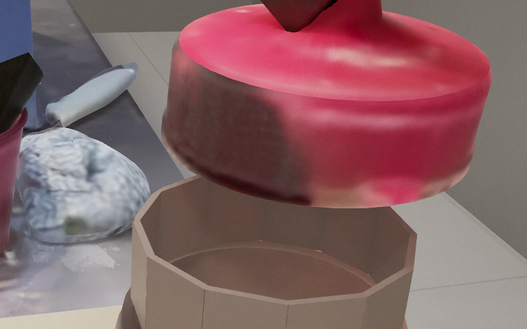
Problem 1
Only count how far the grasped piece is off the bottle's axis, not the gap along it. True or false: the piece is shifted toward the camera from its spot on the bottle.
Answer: False
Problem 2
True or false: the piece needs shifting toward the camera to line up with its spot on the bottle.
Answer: True
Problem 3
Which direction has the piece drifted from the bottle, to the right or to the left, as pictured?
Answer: It has drifted to the right.
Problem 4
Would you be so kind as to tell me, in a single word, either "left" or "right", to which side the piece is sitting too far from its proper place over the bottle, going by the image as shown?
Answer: right
